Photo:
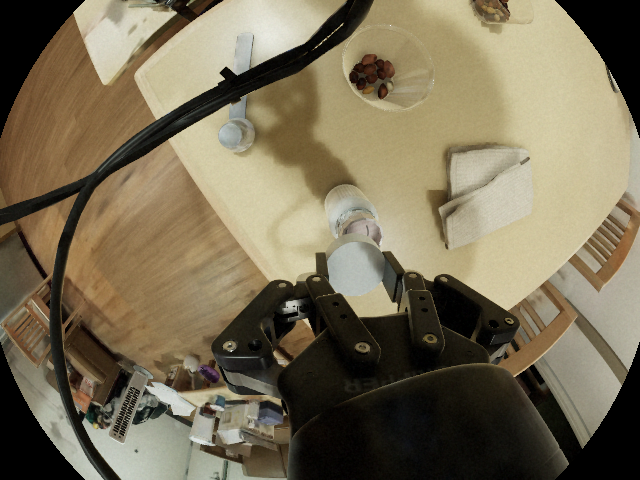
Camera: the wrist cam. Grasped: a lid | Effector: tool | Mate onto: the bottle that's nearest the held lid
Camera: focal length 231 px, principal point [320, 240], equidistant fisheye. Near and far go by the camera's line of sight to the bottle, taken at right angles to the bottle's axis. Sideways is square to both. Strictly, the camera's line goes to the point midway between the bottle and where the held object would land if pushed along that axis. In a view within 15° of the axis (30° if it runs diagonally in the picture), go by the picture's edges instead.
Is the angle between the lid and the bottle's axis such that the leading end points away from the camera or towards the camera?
Away

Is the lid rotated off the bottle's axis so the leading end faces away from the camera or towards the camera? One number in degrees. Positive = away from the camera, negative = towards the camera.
7

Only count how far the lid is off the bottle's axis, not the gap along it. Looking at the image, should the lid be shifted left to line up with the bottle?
No

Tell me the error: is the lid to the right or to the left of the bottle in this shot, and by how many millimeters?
To the left, 14.6 millimeters

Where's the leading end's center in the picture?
[352, 260]

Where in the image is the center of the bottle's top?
[362, 238]

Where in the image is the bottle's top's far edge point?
[369, 255]

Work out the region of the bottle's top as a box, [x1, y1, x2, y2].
[340, 217, 384, 257]

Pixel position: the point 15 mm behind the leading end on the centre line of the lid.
[355, 269]

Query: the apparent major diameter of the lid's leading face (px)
58 px

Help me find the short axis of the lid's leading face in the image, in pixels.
51 px

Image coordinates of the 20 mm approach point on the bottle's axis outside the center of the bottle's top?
[368, 249]

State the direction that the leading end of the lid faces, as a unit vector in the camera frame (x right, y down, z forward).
[-0.02, -0.35, 0.94]

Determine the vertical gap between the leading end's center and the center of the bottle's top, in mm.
26.0 mm

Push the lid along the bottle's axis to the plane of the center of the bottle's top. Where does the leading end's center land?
[347, 244]
